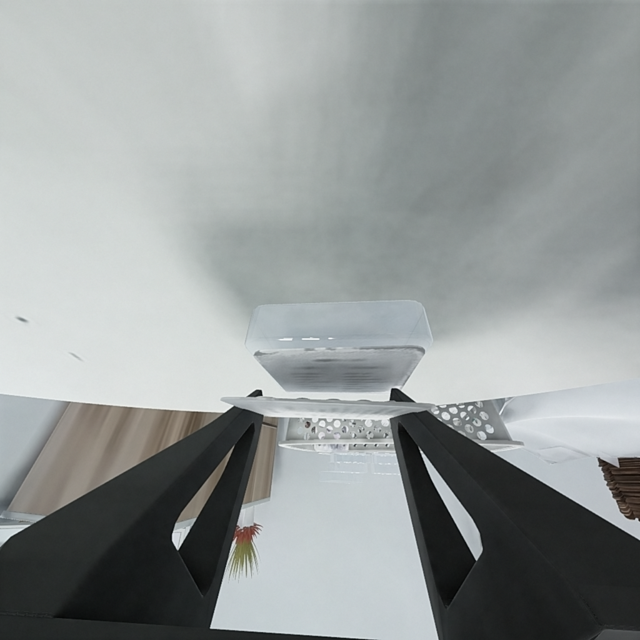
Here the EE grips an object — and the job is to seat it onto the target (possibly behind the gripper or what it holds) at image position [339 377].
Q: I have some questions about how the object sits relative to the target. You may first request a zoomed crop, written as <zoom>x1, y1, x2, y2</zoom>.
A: <zoom>80, 170, 470, 560</zoom>
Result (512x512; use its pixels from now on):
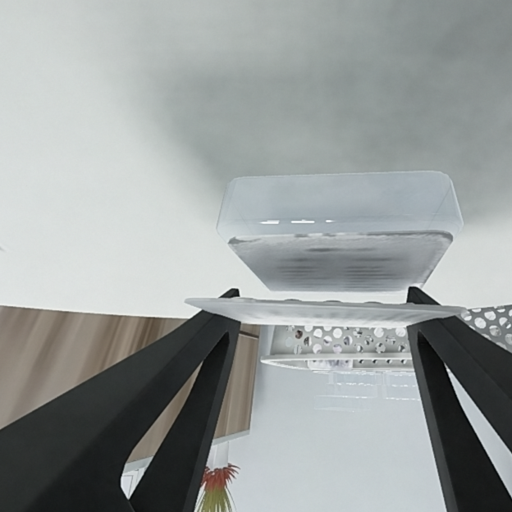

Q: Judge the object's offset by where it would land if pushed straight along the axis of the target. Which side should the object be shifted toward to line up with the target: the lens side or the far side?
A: the far side

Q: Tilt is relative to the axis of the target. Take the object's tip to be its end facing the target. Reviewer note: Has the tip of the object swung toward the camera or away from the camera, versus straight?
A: The tip has swung 5° toward the camera.

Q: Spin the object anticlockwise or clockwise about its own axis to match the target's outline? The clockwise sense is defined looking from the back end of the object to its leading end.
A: Anticlockwise

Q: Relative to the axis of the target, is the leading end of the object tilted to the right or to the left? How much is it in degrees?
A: Right, 1°

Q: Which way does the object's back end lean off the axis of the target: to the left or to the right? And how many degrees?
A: Left, 1°
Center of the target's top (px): (340, 272)
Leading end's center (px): (321, 307)
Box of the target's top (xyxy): [219, 230, 461, 295]
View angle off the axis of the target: 72°
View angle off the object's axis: 83°
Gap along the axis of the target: 13.8 mm
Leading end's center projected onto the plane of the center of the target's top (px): (322, 265)
